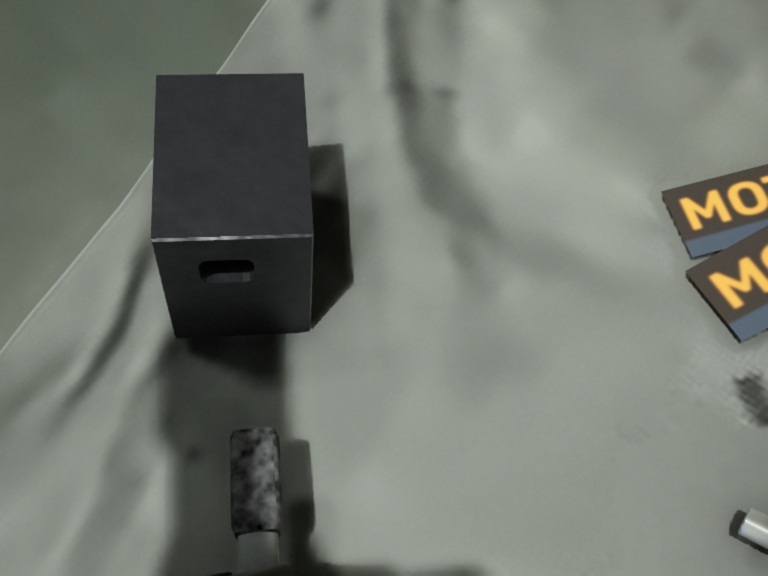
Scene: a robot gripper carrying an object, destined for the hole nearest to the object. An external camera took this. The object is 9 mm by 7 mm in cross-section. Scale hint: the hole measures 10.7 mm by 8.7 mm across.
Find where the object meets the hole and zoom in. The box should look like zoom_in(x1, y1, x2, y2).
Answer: zoom_in(0, 106, 470, 576)
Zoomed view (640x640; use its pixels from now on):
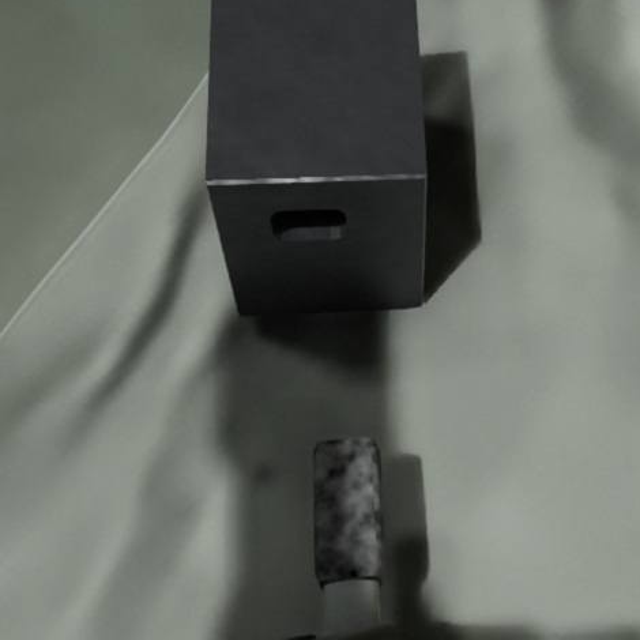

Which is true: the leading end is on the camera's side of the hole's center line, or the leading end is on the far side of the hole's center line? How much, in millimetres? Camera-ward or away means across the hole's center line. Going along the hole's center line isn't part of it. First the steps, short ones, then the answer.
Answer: Leading end at (346, 443), hole at (309, 225)
Gap along the axis ≈ 30.8 mm
Pushed straight in, it lands at (341, 246)
Its miss has a component of 21.8 px away from the camera
Scale that way ≈ 3.4 px/mm
Offset = 21.8 / 3.4 = 6.4 mm
=> Far side, 6.4 mm

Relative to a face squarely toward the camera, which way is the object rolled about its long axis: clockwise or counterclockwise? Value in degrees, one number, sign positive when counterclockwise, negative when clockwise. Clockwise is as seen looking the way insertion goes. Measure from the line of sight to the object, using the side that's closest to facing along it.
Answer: 5

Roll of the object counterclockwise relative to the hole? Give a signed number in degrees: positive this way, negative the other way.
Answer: 3

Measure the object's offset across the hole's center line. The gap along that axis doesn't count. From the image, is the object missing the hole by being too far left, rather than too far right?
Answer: No

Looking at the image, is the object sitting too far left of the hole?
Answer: No

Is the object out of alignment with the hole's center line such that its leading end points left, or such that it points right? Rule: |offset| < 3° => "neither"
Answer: neither

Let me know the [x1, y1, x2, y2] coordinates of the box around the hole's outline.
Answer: [270, 209, 347, 240]

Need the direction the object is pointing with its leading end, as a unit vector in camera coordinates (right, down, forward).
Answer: [-0.09, -0.87, 0.49]

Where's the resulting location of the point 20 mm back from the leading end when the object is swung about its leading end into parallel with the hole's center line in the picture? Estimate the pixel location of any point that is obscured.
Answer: (350, 588)
